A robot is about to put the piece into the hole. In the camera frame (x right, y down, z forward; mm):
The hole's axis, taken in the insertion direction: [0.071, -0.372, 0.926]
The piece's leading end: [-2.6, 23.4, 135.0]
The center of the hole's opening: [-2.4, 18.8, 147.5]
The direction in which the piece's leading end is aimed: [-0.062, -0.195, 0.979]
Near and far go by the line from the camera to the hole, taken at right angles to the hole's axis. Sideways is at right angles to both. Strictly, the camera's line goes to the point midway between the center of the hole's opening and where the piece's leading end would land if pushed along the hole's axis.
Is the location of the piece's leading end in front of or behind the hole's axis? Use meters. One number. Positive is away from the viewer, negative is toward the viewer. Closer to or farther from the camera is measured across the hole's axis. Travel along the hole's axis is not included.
-0.0004
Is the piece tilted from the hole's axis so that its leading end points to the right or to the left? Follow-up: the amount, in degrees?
Left, 6°
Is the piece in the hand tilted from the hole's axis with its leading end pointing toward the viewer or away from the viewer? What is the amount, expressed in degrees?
Away, 12°
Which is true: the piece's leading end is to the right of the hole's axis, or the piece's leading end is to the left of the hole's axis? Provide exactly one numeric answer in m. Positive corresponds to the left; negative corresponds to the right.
-0.0007
